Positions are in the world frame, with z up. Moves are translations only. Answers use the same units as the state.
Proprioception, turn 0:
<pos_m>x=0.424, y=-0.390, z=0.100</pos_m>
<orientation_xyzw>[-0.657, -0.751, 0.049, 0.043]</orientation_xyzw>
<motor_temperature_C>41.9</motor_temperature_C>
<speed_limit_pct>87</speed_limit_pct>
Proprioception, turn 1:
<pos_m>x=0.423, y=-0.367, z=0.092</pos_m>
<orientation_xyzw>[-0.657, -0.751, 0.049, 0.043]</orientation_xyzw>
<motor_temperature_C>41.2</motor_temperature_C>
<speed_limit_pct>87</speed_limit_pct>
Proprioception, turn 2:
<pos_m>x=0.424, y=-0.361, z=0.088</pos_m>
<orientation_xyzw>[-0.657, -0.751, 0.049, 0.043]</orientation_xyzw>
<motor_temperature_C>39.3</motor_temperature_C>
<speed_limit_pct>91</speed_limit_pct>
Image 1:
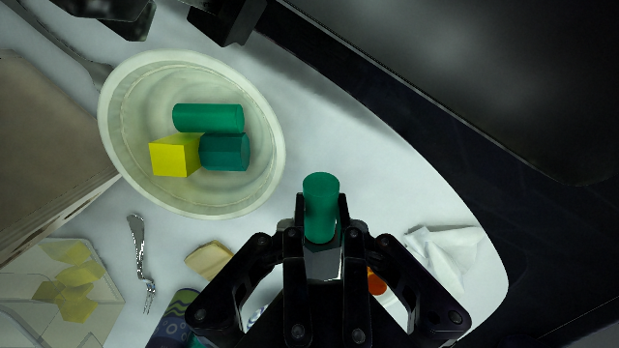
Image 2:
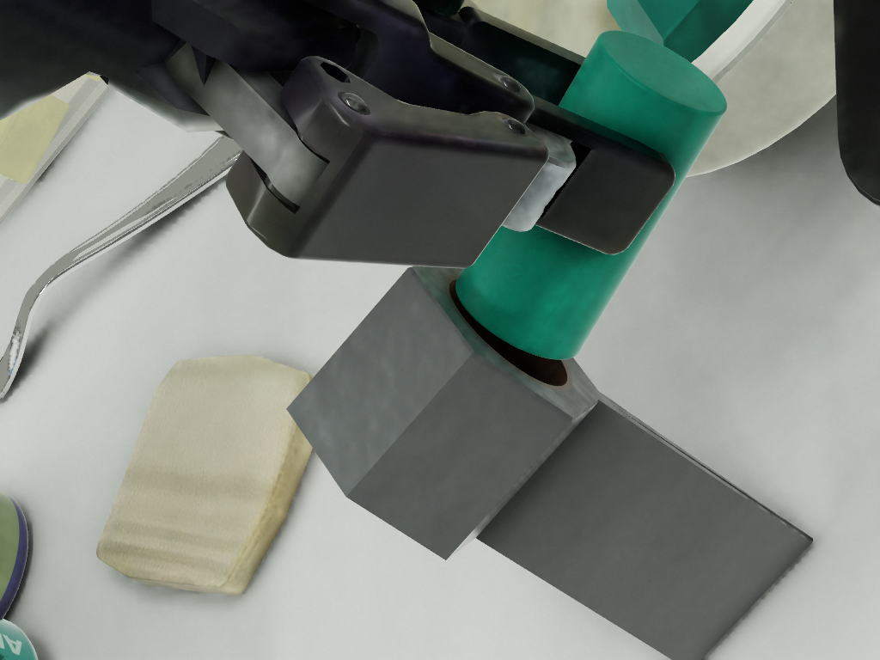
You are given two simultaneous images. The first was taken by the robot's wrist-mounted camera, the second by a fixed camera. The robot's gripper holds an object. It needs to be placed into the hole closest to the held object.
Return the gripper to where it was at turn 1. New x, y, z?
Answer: x=0.423, y=-0.367, z=0.092
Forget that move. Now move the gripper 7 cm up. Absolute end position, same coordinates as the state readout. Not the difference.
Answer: x=0.424, y=-0.361, z=0.158
